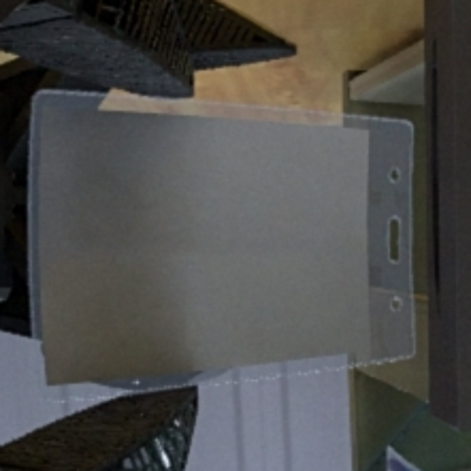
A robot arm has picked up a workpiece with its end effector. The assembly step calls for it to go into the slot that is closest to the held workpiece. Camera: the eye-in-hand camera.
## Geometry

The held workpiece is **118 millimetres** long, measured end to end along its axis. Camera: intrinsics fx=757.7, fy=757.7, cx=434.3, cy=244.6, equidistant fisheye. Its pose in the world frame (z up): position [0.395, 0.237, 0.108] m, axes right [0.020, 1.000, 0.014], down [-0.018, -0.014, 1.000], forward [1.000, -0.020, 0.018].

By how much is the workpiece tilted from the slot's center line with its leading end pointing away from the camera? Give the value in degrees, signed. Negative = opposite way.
16

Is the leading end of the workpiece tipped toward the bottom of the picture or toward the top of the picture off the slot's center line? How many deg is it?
Down, 1°

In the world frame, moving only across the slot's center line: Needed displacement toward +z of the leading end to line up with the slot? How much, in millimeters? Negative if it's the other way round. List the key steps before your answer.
Move toward the bottom of the picture ≈ -19.8 mm, along [0.03, -0.02, 1.00]
Move further from the camera ≈ 2.4 mm, along [0.89, -0.45, -0.03]
z: -19.8 × 1.0 + 2.4 × -0.03 = -19.9 mm
So: -19.9

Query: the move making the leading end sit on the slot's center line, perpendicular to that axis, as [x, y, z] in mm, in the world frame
[1.5, -0.8, -19.8]

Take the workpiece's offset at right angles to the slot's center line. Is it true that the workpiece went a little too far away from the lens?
No

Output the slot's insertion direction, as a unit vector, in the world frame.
[0.45, 0.89, 0.00]

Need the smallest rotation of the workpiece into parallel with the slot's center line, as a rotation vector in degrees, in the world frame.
[0, 0, 16]
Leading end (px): (413, 239)
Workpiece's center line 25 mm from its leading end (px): (347, 240)
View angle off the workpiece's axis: 50°
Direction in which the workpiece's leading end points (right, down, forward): [0.75, -0.02, 0.66]
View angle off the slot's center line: 64°
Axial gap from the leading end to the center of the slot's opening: 8.8 mm
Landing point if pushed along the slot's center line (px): (438, 239)
